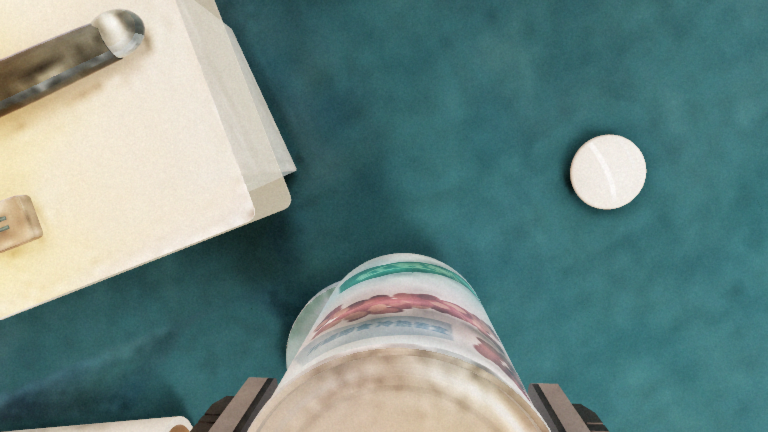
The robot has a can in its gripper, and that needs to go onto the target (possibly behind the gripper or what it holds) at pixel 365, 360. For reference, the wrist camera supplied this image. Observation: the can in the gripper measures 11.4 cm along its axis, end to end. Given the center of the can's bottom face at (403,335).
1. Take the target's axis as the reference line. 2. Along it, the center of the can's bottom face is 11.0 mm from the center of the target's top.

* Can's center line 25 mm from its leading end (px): (403,356)
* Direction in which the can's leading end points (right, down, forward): [0.04, -0.09, 1.00]
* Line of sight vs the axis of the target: 20 degrees
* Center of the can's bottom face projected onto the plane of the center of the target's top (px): (403,327)
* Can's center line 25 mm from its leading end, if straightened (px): (403,357)
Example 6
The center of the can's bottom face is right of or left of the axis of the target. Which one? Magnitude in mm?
Right, 14.2 mm
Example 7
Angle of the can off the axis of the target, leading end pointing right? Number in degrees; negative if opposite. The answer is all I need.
0
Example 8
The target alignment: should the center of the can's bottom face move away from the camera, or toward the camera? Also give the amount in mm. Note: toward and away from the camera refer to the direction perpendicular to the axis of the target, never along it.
Away, 15.6 mm
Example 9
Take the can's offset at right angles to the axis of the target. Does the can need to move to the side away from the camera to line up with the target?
Yes
